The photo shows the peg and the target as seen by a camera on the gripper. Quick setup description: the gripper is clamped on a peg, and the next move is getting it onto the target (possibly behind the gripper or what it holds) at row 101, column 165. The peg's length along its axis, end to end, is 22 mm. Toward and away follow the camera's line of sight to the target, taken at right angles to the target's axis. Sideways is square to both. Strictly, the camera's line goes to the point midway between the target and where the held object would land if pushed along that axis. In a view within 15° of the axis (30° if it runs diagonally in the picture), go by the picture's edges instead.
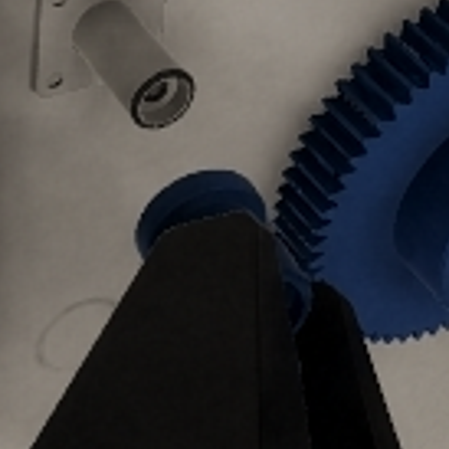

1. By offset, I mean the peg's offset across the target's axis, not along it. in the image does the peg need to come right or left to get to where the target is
right

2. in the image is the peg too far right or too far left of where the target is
too far left

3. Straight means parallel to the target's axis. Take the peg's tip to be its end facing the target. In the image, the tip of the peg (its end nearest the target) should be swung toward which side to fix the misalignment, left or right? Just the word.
left

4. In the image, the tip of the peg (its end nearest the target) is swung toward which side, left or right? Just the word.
right

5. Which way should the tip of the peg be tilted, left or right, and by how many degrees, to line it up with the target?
Left, 7 degrees

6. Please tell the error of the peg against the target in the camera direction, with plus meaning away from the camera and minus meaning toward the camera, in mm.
+1.8 mm

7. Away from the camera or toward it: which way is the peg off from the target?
away
